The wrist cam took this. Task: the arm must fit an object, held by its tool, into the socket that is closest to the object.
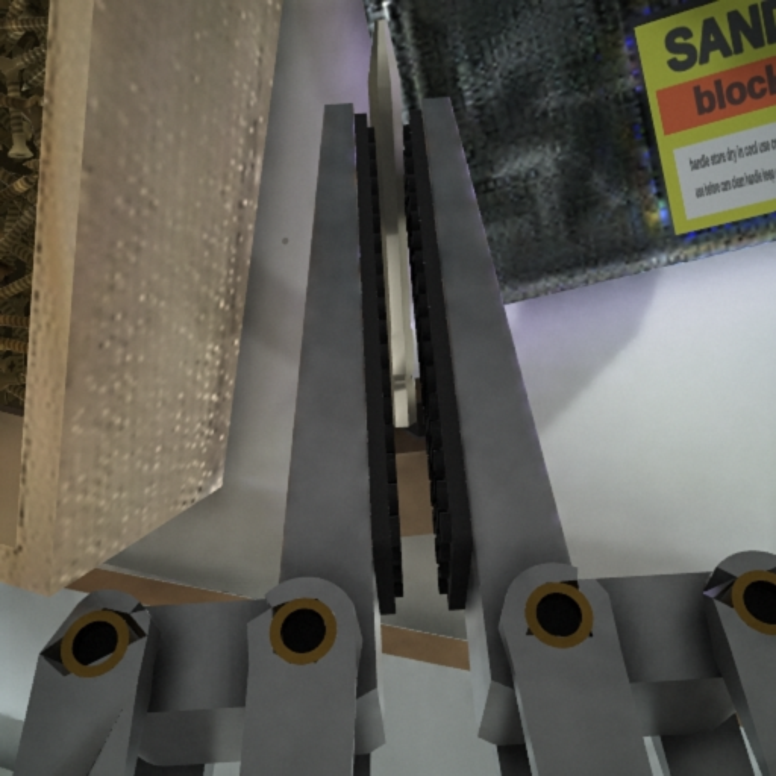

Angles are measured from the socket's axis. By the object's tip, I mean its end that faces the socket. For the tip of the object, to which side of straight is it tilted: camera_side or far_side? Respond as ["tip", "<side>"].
["tip", "camera_side"]
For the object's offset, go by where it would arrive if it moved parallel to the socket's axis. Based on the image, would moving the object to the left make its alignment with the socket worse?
Yes
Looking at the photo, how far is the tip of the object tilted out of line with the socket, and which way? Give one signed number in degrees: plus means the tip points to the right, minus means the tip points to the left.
-5°
